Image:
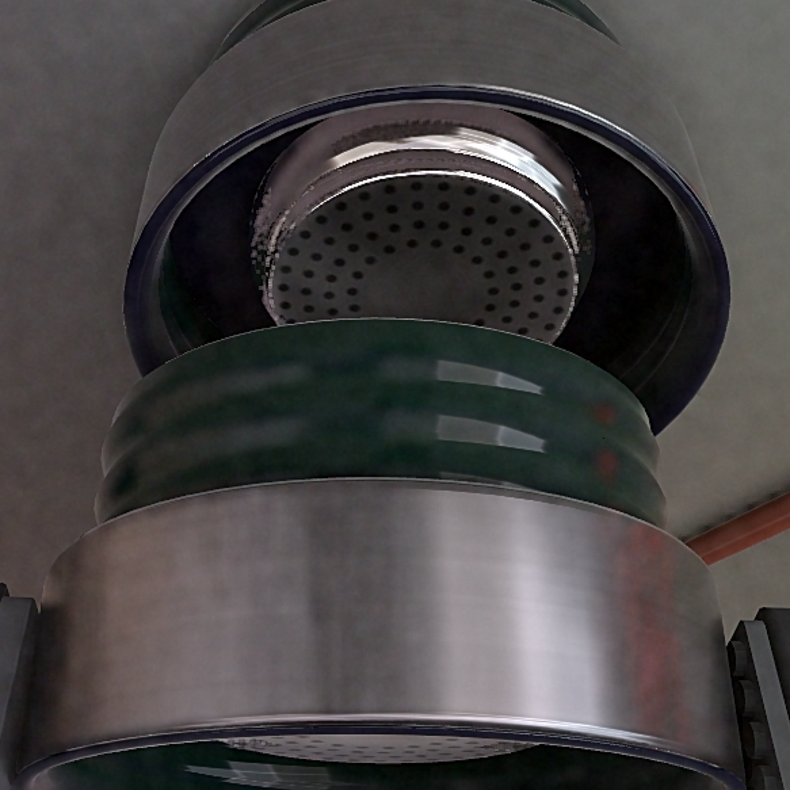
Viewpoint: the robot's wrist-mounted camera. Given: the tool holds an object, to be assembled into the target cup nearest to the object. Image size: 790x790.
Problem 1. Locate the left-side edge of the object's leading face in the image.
(117, 449)
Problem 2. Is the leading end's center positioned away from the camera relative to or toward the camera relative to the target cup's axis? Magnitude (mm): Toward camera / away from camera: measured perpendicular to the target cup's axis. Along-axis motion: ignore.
Away, 7.9 mm
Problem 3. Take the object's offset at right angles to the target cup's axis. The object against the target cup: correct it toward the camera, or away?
toward the camera
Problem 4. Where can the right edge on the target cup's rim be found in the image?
(713, 331)
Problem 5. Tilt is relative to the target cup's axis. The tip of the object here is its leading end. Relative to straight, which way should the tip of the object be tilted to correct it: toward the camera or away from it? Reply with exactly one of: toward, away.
away
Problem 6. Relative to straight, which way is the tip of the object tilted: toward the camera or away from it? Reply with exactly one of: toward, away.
toward
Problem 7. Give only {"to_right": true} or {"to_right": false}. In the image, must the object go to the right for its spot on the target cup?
{"to_right": true}
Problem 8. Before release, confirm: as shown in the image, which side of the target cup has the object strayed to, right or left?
Left
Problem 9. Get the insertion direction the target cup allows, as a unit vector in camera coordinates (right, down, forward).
[0.01, -0.68, 0.73]
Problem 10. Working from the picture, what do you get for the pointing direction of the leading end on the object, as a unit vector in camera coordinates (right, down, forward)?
[0.01, -0.84, 0.54]
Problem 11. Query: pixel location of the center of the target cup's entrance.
(424, 337)
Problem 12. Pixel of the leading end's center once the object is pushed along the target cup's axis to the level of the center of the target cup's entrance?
(379, 384)
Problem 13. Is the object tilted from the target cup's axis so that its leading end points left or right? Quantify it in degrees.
Right, 0.7°
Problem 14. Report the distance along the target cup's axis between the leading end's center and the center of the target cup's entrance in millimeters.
9.5 mm
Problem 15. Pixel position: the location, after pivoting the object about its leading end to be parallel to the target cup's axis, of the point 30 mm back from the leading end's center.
(380, 700)
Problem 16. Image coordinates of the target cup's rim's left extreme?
(140, 342)
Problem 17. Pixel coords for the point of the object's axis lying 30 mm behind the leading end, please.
(378, 728)
